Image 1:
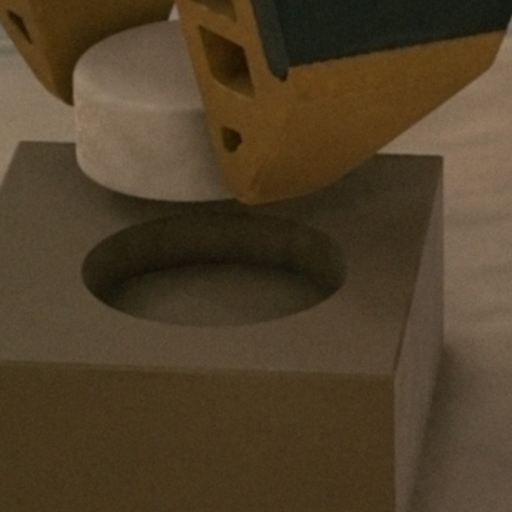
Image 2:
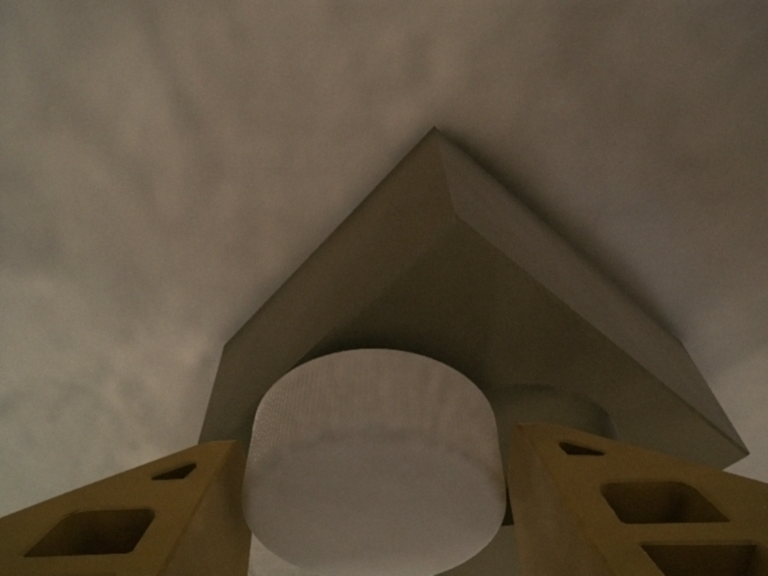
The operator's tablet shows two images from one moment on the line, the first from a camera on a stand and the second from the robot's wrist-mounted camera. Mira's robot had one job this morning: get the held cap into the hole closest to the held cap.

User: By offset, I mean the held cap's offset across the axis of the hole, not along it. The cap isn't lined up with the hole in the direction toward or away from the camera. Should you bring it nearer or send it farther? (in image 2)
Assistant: Farther
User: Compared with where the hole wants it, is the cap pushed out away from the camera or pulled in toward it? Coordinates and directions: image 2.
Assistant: Pulled in
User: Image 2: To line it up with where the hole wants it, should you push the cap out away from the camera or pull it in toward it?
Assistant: Push out
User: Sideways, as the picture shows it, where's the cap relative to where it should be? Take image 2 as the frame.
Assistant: Too far left
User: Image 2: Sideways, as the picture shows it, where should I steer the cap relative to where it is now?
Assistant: Further right
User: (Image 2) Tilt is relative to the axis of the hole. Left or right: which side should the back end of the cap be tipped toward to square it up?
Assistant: Right
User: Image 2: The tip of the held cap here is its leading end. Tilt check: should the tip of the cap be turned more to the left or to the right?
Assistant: left
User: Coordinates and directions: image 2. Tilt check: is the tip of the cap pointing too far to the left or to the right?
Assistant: right
